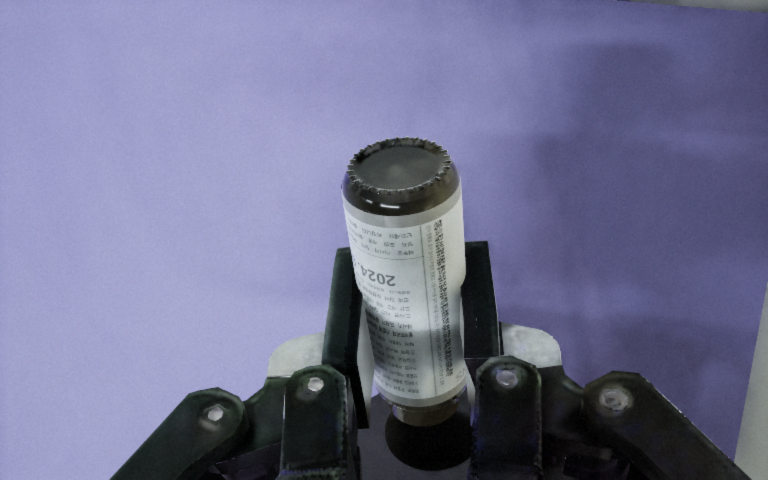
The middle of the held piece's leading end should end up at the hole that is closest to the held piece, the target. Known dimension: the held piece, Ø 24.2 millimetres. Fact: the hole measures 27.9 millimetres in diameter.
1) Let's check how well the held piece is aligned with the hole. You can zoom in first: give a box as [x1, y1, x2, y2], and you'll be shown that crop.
[260, 50, 690, 480]
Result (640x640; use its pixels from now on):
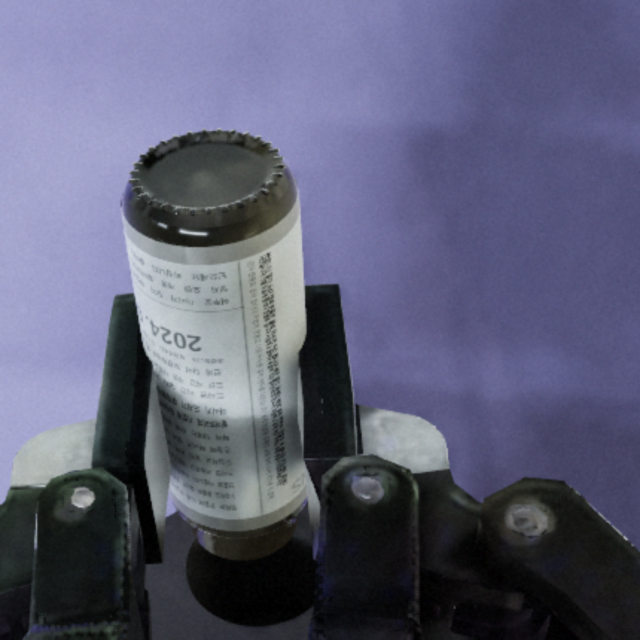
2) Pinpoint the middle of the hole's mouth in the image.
(259, 563)
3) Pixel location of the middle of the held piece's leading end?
(244, 517)
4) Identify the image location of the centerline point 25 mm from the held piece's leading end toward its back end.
(232, 411)
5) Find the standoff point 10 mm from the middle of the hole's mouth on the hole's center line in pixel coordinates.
(254, 528)
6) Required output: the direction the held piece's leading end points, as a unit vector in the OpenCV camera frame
[0.10, 0.78, 0.61]
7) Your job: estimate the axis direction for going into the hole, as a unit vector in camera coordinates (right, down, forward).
[0.12, 0.77, 0.62]
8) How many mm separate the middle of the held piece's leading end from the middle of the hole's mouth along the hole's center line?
24.9 mm
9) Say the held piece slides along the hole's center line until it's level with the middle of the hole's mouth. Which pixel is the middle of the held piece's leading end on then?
(256, 605)
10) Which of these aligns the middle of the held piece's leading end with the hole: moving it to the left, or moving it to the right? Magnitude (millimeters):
1.5 mm right
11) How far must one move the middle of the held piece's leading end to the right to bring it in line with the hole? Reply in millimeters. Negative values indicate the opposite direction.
+1.5
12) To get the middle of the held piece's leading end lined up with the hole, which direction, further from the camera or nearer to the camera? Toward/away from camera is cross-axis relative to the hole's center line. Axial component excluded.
further
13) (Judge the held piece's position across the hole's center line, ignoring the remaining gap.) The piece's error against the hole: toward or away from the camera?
Toward
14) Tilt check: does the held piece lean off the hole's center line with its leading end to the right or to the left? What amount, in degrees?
1° left
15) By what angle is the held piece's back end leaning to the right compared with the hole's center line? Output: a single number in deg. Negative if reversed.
+1
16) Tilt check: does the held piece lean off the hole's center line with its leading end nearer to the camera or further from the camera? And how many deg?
1° nearer
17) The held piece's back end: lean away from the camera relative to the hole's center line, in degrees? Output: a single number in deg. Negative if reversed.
+1
